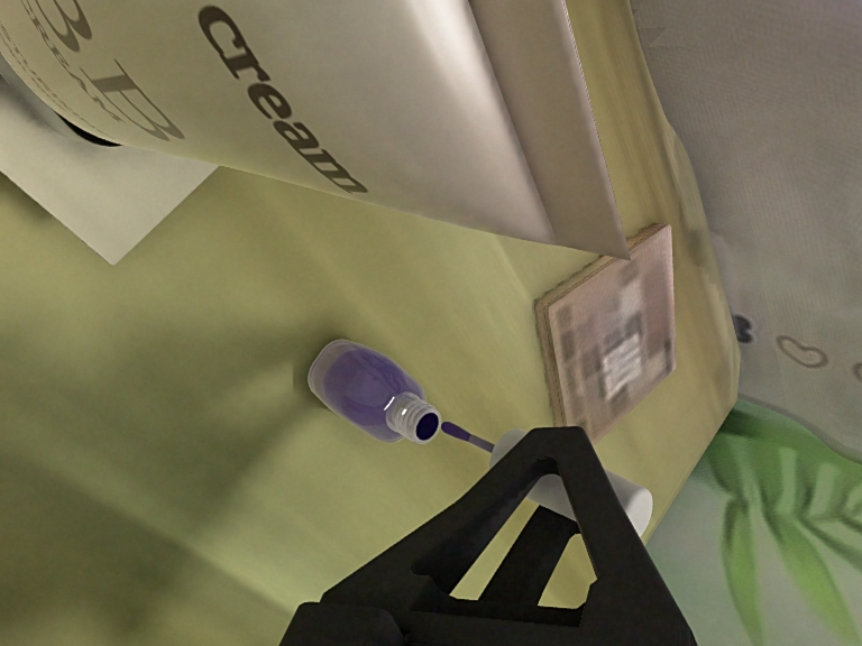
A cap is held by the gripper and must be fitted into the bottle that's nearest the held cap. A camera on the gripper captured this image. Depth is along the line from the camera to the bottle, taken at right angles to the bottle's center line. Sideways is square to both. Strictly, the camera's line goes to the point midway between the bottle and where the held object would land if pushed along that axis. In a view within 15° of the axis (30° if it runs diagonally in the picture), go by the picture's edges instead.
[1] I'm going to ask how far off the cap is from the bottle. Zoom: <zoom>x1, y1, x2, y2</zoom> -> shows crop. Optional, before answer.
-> <zoom>390, 350, 530, 490</zoom>
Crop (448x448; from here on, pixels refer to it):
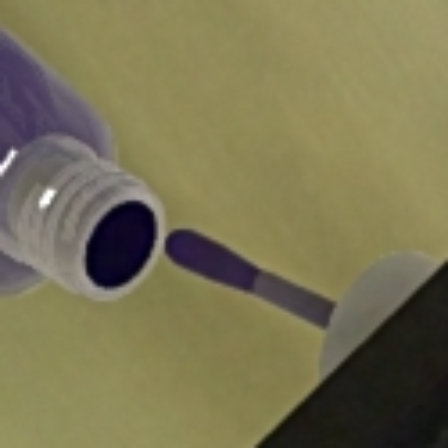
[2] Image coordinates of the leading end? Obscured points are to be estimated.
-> (174, 242)
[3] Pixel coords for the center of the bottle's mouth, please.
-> (121, 245)
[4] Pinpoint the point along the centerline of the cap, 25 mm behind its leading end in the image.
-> (360, 330)
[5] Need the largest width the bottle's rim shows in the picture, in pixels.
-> 93 px
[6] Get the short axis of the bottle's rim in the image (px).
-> 63 px
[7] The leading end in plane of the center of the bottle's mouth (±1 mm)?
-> yes
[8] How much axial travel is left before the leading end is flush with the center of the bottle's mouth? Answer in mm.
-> 0.3 mm
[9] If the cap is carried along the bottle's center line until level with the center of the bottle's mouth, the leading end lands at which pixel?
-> (172, 241)
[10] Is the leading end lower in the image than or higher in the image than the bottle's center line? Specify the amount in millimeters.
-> higher, 2.8 mm
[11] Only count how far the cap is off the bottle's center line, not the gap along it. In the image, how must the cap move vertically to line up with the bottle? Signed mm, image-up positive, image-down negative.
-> -2.8 mm
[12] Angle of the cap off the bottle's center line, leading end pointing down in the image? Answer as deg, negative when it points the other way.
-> 4
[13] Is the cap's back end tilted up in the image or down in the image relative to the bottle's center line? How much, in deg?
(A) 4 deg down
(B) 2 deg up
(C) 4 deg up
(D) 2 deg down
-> C
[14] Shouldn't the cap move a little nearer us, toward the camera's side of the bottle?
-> Yes
